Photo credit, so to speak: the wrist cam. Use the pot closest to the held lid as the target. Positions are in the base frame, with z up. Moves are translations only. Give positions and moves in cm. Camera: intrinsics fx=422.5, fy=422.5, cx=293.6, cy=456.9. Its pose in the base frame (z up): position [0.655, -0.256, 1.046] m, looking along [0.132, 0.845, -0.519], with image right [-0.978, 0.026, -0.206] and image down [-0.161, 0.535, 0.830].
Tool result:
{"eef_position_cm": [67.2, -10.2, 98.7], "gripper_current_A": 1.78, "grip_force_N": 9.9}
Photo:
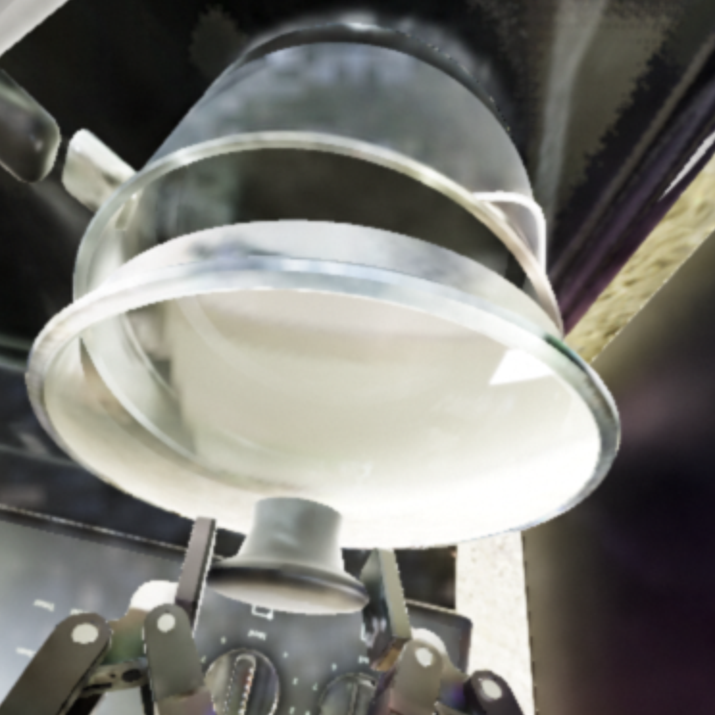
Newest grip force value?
9.9 N
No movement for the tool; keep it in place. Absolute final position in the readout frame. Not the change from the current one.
[67.2, -10.2, 98.7]
